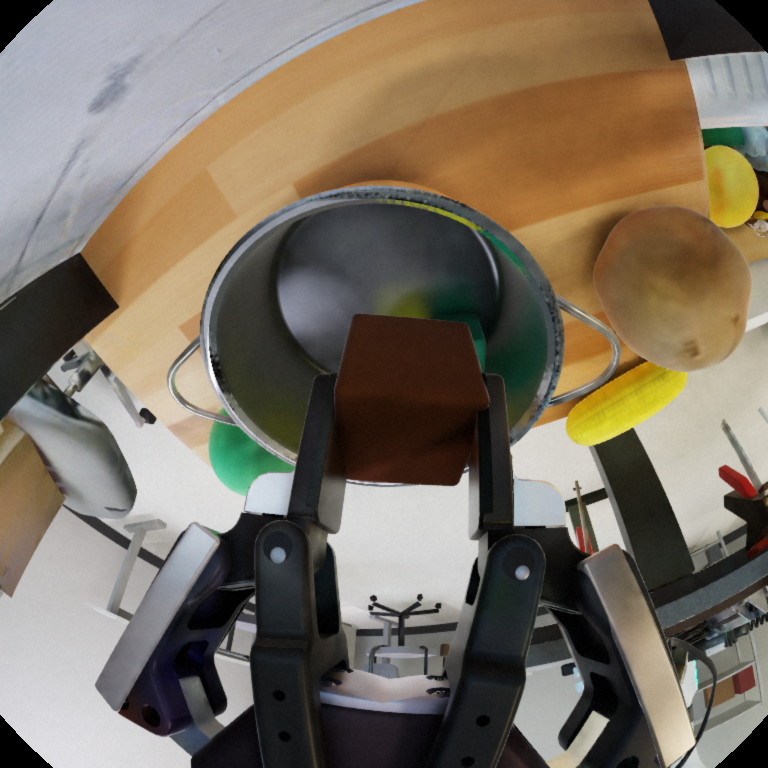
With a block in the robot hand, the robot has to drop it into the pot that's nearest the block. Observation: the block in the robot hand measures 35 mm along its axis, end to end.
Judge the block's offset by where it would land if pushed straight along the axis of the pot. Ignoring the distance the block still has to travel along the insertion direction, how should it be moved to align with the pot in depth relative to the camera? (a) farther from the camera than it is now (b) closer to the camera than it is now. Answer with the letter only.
a
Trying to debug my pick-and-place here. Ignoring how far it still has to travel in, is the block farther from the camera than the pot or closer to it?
Closer
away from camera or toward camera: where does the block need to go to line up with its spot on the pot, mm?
away from camera, 10.4 mm
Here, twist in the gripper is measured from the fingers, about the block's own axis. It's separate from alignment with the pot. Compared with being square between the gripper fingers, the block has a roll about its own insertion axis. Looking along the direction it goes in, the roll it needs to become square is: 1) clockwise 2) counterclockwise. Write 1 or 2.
2
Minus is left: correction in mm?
-8.7 mm
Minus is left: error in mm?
8.7 mm
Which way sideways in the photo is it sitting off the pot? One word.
right
